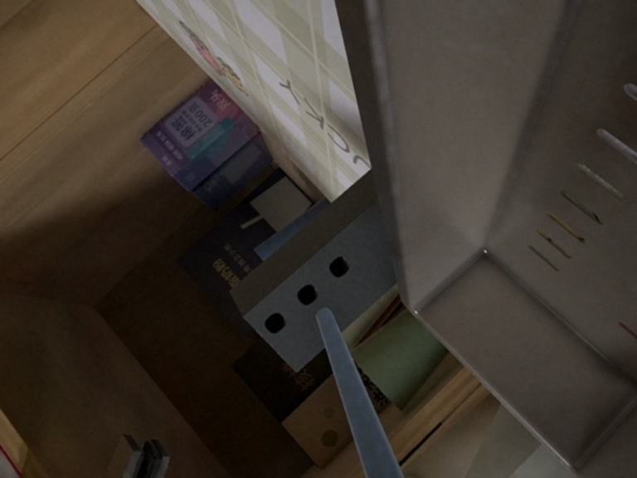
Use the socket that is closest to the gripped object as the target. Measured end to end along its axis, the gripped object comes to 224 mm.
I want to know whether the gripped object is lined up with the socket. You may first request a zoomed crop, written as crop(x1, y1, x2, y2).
crop(270, 230, 380, 340)
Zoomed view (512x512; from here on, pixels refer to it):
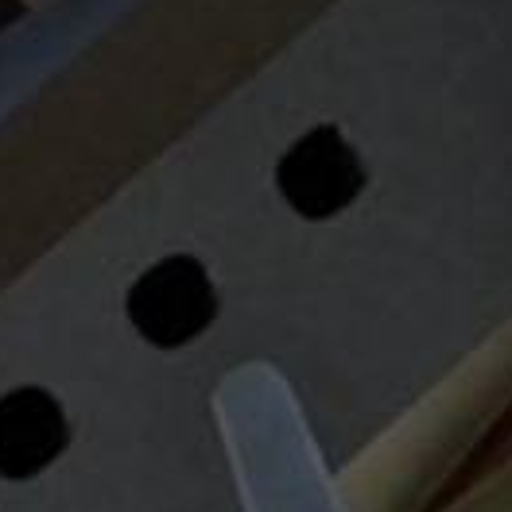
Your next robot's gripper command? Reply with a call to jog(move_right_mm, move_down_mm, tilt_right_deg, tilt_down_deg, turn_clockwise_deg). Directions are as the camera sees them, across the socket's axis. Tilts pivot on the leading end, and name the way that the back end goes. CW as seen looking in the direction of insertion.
jog(2.7, 3.2, 12, 0, 0)
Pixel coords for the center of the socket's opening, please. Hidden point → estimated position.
(174, 301)
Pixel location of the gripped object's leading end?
(250, 392)
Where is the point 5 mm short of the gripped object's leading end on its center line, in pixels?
(262, 423)
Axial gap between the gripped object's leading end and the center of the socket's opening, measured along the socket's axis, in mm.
24.1 mm
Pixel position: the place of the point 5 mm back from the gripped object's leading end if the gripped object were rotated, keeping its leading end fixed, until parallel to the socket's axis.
(277, 422)
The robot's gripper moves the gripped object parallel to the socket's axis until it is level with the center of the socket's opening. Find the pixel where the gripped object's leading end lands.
(139, 267)
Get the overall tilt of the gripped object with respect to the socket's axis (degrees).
12 degrees
